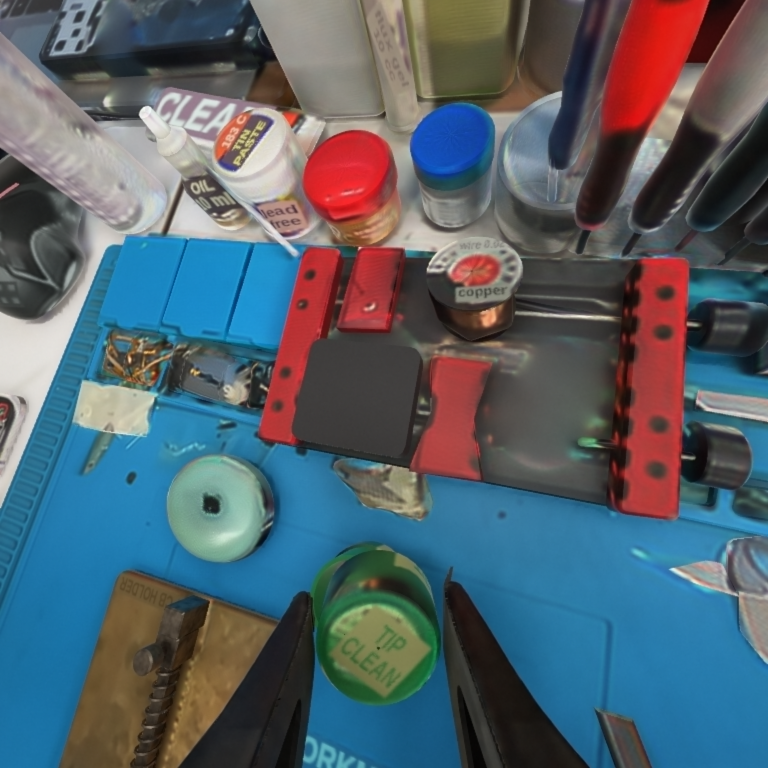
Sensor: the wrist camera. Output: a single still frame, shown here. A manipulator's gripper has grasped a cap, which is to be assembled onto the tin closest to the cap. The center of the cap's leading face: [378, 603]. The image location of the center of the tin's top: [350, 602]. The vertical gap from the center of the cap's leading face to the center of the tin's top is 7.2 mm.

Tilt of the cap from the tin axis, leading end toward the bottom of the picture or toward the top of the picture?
Up

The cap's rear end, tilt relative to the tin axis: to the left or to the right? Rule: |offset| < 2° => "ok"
Right

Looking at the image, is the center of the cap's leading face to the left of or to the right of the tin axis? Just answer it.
Right

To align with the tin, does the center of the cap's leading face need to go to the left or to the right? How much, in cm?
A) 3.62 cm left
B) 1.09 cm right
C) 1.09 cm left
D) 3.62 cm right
C

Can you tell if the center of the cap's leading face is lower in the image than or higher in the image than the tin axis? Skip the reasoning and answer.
Higher

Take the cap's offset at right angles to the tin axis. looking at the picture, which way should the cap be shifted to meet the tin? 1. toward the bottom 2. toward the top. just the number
1
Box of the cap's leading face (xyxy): [325, 550, 432, 656]
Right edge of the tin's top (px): [393, 605]
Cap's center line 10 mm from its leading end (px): [378, 627]
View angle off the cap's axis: 31.2°
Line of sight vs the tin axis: 24.5°
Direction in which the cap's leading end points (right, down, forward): [-0.01, -0.01, 1.00]
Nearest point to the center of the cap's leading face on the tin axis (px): [341, 610]
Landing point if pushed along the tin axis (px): [385, 596]
